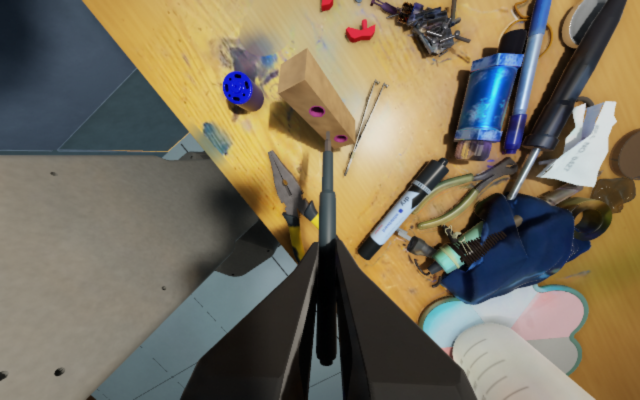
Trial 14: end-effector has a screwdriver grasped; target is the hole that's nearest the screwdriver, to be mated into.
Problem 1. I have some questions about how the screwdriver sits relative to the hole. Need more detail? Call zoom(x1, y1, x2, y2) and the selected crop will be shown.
zoom(290, 90, 390, 190)
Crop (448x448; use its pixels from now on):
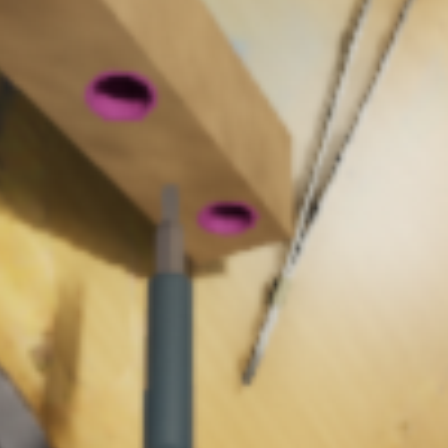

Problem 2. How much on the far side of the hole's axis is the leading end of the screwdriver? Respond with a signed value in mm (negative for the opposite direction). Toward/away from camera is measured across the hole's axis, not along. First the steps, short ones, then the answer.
Leading end at (170, 185), hole at (121, 97)
Gap along the axis ≈ 11.7 mm
Pushed straight in, it lands at (172, 122)
Its miss has a component of 23.0 px to the far side
Scale that way ≈ 4.37 px/mm
Offset = 23.0 / 4.37 = 5.3 mm
So: 5.3

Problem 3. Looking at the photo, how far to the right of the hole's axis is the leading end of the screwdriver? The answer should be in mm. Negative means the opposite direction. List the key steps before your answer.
Leading end at (170, 185), hole at (121, 97)
Gap along the axis ≈ 11.7 mm
Pushed straight in, it lands at (172, 122)
Its miss has a component of 52.9 px right
Scale that way ≈ 6.32 px/mm
Offset = 52.9 / 6.32 = 8.4 mm
So: 8.4

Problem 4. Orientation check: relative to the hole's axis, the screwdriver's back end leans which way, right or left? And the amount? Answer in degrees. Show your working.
Leading end at (170, 185)
30 mm back along its center line: (169, 357)
If it were straight, that would be at (164, 360)
The difference has a component of 4.7 px right
At about 6.77 px/mm, that's 4.7 / 6.77 = 0.7 mm
Its back end leans asin(0.7 / 30) = 1° that way, so its leading end points left
So: right, 1°

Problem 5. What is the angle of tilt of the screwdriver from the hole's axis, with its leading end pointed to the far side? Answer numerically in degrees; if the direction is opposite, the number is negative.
2
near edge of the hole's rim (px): (121, 74)
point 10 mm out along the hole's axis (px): (118, 152)
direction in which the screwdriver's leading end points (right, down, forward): [0.02, -0.95, 0.31]
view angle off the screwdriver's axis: 53°
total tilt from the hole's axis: 2°
